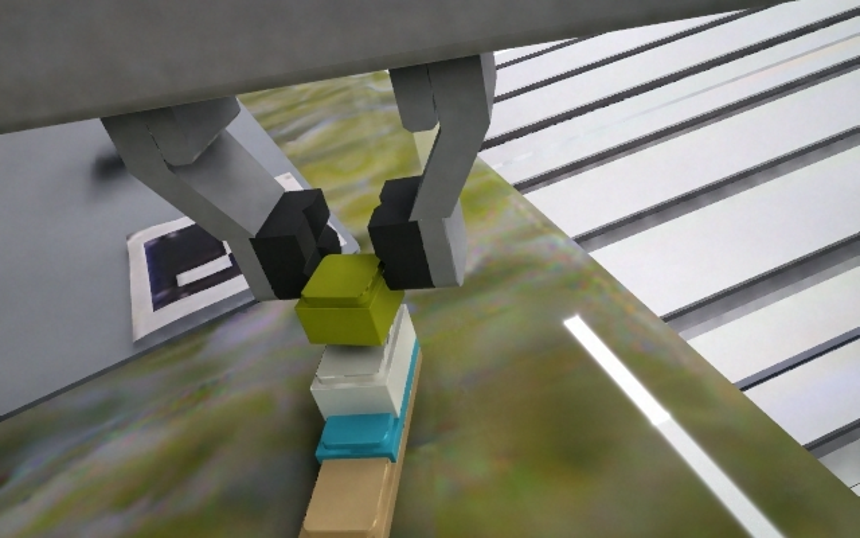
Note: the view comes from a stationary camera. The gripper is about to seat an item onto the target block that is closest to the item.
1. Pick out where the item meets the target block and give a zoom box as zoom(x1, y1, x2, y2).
zoom(300, 230, 480, 410)
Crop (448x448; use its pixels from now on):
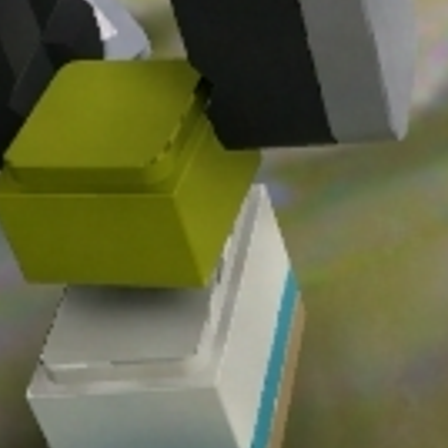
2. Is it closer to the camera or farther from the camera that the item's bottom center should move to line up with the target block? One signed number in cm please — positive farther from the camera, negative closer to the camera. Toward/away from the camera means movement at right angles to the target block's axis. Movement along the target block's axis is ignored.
-0.18
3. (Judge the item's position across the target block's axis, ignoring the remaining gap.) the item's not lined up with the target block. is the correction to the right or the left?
to the left
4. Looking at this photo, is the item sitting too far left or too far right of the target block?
It's sitting too far right.
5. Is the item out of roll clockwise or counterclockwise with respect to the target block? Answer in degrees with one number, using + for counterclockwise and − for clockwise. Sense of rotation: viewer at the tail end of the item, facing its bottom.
-7.5
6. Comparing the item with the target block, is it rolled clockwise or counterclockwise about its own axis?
Clockwise
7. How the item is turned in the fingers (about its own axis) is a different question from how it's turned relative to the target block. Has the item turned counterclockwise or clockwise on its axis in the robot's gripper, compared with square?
Clockwise
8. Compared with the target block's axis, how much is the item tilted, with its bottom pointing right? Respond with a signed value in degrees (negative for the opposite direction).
-0.5
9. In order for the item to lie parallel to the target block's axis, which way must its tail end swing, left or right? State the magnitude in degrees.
0.5° left
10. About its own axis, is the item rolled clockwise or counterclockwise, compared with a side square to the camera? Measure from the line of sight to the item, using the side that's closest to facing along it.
Clockwise
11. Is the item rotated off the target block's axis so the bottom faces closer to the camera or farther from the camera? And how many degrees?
0.7° farther
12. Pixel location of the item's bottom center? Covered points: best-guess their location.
(148, 218)
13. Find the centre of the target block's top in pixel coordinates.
(145, 266)
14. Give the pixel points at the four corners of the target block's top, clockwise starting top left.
(99, 189), (246, 175), (199, 358), (31, 369)
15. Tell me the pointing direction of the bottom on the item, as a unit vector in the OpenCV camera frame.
[0.21, 0.79, 0.57]
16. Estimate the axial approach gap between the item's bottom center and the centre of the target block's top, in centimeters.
0.31
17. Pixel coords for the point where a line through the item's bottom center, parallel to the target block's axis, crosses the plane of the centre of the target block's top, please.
(158, 247)
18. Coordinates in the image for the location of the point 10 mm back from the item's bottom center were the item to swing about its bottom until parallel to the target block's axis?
(111, 123)
